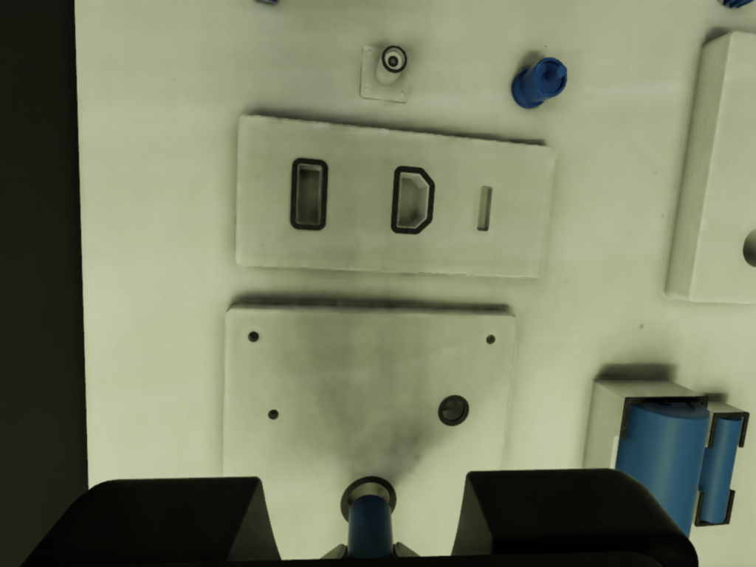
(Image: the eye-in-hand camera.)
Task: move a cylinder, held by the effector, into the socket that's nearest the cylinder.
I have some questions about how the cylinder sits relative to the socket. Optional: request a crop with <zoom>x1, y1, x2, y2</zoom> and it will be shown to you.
<zoom>330, 427, 470, 567</zoom>
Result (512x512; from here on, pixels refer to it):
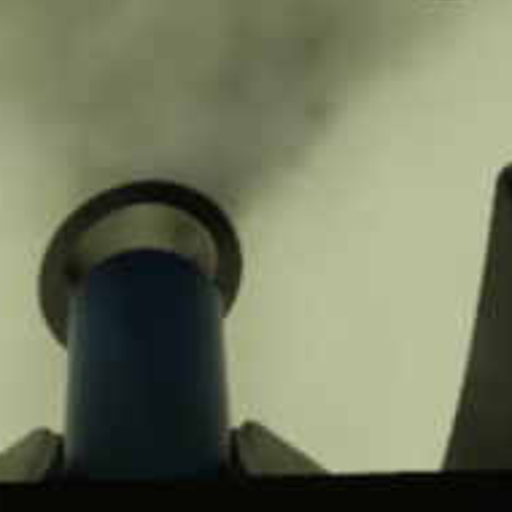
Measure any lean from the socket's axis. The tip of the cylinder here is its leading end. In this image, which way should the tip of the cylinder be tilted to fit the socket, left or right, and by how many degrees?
Left, 9.7 degrees
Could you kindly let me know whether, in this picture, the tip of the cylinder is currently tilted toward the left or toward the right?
The tip is tilted toward the right.
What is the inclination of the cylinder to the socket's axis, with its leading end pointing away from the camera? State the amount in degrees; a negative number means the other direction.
-1.5
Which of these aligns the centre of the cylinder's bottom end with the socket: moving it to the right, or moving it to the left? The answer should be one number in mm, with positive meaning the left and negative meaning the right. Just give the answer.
-0.4
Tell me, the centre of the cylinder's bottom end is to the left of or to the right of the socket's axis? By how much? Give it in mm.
left, 0.4 mm
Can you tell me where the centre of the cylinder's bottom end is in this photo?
(146, 311)
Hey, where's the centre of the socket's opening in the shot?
(141, 277)
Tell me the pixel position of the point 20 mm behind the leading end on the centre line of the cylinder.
(147, 468)
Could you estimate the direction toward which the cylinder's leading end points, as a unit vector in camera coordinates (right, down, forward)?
[-0.02, -0.20, 0.98]
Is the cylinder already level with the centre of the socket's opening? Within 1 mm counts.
no
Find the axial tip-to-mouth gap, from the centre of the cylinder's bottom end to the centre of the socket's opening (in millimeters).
5.0 mm
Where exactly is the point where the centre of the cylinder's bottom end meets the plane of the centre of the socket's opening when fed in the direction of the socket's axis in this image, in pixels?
(139, 280)
